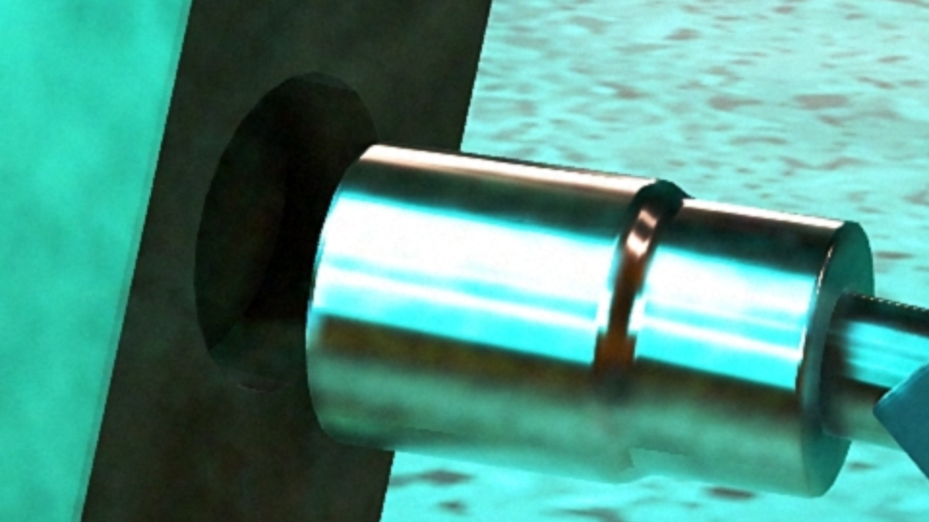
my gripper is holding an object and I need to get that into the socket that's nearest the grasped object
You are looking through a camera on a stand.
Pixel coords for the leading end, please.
(359, 290)
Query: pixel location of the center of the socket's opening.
(291, 233)
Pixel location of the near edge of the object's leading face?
(309, 276)
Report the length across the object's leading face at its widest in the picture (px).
305 px
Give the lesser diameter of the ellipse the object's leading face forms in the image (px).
100 px
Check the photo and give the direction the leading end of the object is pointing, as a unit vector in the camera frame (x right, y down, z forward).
[-0.97, -0.14, 0.21]
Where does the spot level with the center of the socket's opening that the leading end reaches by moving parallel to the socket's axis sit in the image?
(254, 265)
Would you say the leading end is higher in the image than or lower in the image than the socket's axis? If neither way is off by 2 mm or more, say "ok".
Lower
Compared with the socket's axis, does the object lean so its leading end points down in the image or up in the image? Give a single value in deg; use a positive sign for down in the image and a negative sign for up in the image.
4.9
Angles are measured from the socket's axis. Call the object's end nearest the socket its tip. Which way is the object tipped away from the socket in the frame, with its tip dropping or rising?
dropping
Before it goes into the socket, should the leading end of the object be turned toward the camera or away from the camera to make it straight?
away
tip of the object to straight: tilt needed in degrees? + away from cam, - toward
+12.7°
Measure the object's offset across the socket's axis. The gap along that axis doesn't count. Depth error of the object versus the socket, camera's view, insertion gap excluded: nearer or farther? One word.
nearer
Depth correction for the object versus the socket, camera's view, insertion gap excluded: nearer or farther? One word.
farther
